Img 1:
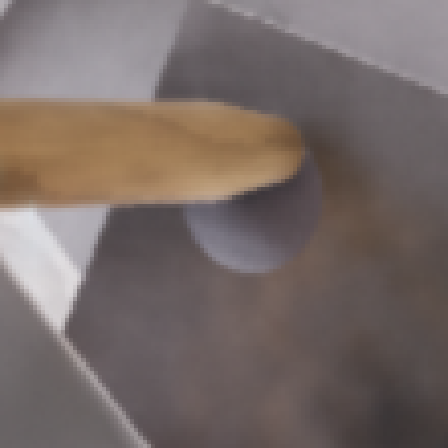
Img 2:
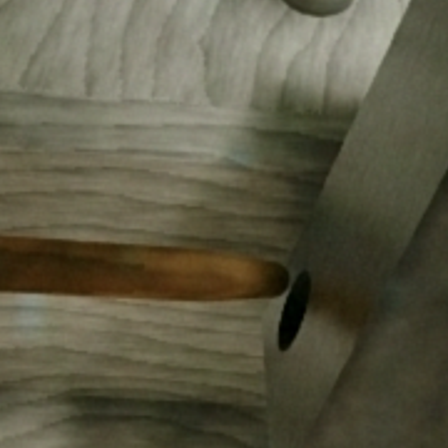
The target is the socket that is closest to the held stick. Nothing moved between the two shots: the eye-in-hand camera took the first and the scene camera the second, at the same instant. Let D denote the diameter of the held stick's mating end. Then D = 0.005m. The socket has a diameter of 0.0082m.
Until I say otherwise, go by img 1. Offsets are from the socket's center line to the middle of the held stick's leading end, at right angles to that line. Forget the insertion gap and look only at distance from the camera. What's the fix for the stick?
Move it away from the camera.
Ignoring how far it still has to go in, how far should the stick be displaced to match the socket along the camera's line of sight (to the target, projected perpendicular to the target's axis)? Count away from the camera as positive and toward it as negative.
+1 mm
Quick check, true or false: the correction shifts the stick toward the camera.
False
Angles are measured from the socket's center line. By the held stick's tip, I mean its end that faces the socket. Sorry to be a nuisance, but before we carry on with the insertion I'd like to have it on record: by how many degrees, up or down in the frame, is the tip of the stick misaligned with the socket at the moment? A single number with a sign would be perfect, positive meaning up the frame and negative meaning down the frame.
+11°
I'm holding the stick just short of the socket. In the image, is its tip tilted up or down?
Up
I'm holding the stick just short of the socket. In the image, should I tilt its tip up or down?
Down
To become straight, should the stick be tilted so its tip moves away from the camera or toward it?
It should be tilted so its tip moves away from the camera.
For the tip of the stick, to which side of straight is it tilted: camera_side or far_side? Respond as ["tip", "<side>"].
["tip", "camera_side"]
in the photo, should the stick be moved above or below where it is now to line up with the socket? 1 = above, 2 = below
2
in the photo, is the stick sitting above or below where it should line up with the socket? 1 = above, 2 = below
1
